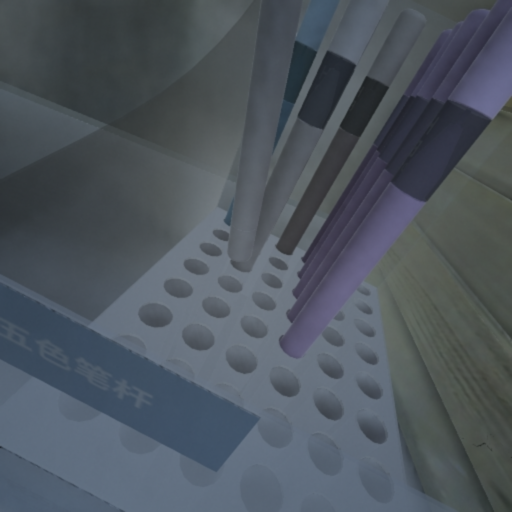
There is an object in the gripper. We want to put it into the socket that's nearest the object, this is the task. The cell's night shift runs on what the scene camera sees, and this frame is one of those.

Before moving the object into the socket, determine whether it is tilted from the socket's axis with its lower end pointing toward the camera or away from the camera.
away
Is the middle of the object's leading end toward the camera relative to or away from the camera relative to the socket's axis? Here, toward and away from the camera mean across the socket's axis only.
away
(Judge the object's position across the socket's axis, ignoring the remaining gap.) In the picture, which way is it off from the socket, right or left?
left
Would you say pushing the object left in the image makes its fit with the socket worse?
Yes
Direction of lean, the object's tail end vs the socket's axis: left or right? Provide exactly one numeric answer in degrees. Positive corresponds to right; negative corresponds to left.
-11.7
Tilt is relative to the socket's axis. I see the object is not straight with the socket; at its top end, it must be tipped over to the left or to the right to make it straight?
It must be tipped to the right.
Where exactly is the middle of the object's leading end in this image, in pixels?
(238, 255)
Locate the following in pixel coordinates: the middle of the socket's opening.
(230, 282)
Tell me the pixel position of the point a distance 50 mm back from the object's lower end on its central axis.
(265, 97)
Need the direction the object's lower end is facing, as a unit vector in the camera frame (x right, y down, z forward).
[-0.17, 0.77, 0.61]
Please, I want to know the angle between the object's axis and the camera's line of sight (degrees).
51.8°
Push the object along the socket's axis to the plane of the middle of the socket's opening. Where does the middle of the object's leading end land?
(228, 278)
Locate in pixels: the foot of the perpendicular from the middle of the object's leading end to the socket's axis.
(241, 260)
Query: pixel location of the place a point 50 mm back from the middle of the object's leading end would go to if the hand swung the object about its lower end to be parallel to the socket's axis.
(306, 108)
